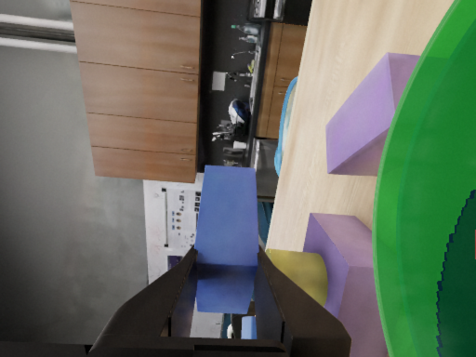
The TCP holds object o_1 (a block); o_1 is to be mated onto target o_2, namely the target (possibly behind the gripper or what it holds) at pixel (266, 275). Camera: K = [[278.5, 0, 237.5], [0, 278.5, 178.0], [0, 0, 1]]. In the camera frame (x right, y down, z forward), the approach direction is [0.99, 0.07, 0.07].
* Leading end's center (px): (251, 241)
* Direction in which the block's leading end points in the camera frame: [1.00, 0.06, 0.04]
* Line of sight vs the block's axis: 84 degrees
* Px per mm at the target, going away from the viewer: 0.3
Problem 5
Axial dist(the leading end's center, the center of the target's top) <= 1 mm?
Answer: No
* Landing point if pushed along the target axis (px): (268, 242)
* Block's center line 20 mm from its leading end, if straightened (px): (223, 239)
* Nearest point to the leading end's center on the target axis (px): (249, 274)
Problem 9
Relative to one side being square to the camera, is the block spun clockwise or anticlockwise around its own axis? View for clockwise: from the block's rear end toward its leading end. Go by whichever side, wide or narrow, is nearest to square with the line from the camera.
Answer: Anticlockwise
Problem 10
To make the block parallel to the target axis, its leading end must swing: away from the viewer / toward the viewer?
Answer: Away
